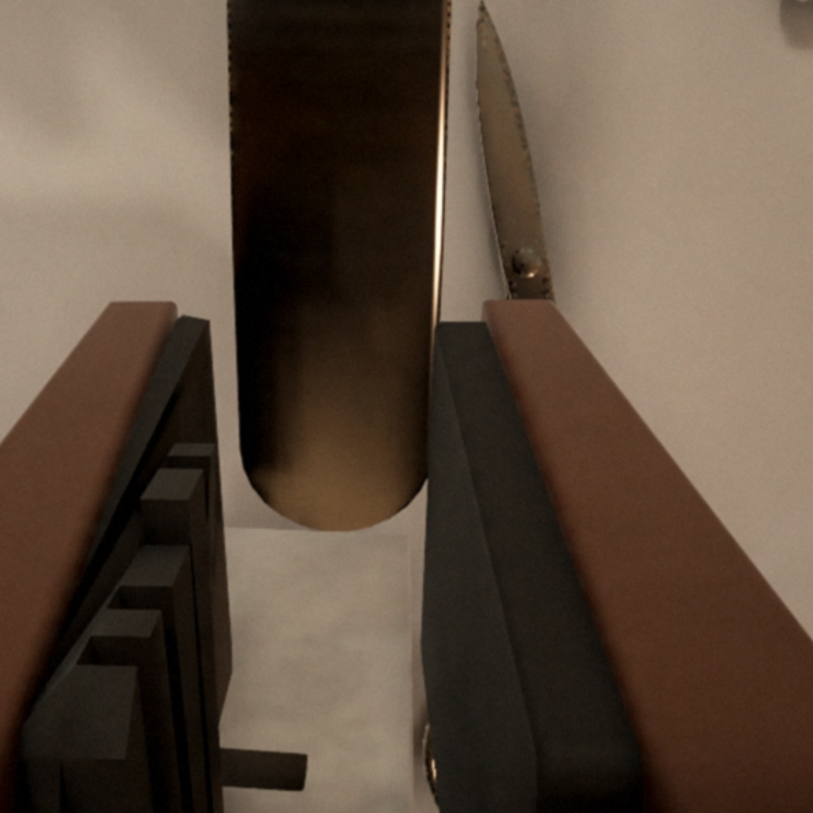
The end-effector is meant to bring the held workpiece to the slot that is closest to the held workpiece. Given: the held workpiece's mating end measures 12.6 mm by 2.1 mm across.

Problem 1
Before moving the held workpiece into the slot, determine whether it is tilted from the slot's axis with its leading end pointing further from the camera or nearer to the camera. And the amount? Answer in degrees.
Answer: Further, 1°
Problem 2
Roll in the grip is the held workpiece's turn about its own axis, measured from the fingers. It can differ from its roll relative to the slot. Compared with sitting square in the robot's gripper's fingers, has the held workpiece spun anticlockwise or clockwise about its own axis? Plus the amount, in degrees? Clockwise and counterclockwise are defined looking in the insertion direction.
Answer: Clockwise, 1°
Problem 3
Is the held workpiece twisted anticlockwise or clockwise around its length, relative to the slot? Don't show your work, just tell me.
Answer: Anticlockwise
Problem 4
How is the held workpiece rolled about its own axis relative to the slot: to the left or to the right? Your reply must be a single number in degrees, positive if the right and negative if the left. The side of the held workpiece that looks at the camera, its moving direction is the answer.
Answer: 2
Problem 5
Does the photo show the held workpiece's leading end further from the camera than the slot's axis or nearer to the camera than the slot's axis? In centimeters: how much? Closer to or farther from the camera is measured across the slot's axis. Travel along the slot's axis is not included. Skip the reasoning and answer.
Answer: Further, 0.27 cm
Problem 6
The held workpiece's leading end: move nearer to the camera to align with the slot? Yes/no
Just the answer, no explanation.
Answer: Yes
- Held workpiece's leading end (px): (336, 522)
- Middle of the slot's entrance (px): (209, 765)
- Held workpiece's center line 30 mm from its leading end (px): (338, 66)
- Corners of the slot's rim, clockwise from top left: (120, 741), (308, 752), (304, 792), (108, 779)
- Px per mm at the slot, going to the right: 13.8
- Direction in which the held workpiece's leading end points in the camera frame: [0.01, 0.90, 0.43]
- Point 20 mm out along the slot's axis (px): (194, 534)
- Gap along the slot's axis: 1.87 cm
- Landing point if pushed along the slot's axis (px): (335, 733)
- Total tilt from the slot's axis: 1°
